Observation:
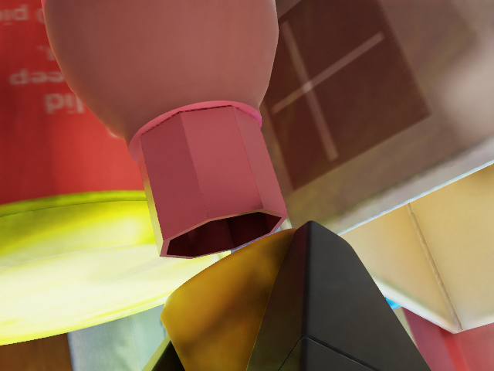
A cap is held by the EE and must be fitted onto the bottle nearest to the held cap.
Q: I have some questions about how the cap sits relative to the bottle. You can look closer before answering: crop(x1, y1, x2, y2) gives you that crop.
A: crop(140, 131, 380, 371)
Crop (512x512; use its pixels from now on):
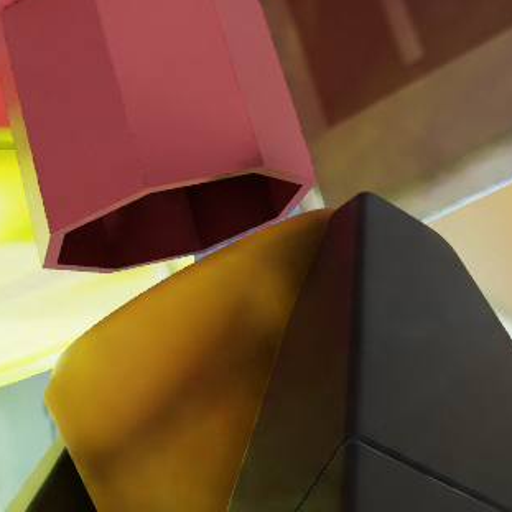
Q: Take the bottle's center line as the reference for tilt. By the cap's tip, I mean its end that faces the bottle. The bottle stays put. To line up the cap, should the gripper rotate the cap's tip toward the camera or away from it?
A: Rotate the tip 3° away from the camera.
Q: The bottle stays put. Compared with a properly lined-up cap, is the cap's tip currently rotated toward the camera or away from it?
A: The tip is rotated 3° toward the camera.
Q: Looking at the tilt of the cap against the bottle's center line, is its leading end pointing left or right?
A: Left
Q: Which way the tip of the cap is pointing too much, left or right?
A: It points too much to the left.
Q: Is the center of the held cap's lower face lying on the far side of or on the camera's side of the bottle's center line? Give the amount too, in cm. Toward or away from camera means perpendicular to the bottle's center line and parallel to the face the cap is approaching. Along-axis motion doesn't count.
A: 0.36 cm to the camera's side
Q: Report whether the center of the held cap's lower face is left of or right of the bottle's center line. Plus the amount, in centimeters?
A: 0.03 cm right
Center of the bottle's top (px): [179, 225]
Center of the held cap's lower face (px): [200, 291]
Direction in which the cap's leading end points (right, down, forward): [-0.48, -0.83, 0.28]
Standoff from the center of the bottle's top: 0.77 cm
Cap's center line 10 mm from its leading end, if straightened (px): [229, 396]
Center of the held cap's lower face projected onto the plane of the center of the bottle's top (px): [179, 214]
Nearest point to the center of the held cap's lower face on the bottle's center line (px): [199, 299]
